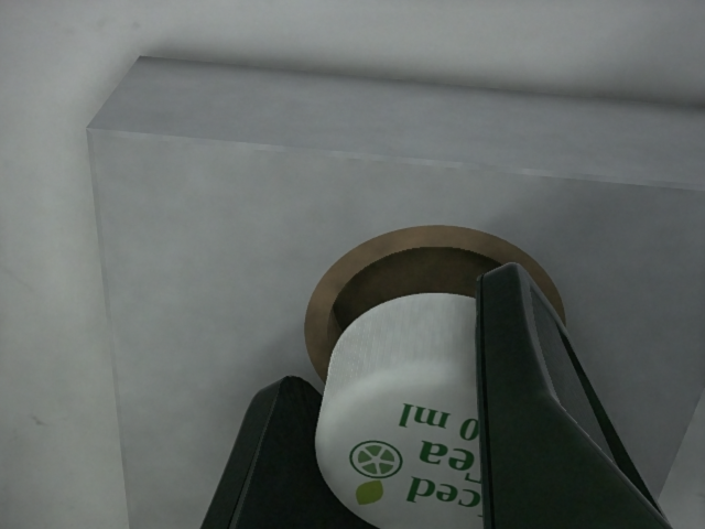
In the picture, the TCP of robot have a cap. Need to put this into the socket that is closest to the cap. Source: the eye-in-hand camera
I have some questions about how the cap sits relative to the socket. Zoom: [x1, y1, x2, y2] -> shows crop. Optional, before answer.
[210, 90, 600, 480]
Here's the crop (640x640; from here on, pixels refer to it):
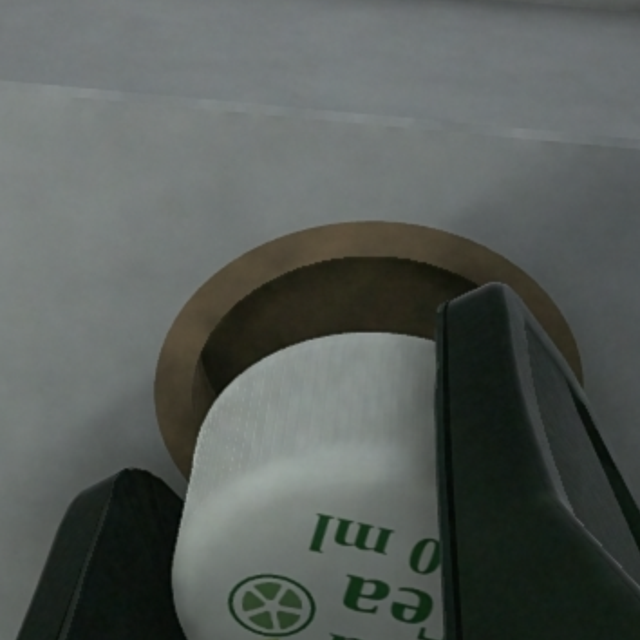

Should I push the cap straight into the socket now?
No. Swing the cap's back end 4 degrees to the right, pivoting on its leading end. Then push it straight in.
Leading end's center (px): (375,481)
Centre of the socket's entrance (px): (366,403)
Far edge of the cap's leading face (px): (382,611)
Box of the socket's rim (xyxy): [192, 256, 544, 531]
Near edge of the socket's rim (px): (358,256)
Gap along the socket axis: 10 mm
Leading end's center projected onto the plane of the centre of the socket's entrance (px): (371,403)
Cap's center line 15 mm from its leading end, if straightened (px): (382,616)
